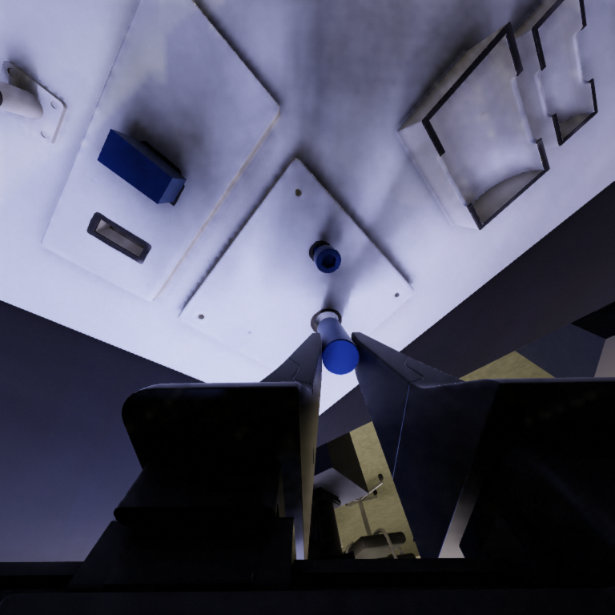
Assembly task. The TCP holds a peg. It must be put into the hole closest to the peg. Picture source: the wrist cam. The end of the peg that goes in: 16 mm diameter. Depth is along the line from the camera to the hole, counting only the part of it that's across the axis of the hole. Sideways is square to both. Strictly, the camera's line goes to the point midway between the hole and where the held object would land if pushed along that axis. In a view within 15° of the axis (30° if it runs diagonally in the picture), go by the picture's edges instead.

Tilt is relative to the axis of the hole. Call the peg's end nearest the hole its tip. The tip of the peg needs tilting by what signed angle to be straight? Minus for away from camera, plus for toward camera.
+23.9°

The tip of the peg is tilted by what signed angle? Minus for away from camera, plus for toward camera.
-23.9°

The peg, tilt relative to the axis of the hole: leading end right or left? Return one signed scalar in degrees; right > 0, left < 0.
+0.4

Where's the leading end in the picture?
(329, 329)

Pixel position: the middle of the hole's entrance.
(326, 322)

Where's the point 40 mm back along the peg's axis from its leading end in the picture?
(337, 349)

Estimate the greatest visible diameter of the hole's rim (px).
25 px

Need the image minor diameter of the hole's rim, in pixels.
20 px

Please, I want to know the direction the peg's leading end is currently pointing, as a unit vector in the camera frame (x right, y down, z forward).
[0.01, -0.14, 0.99]

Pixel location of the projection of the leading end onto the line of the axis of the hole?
(329, 328)

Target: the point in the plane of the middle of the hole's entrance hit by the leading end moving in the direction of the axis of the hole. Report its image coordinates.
(326, 322)
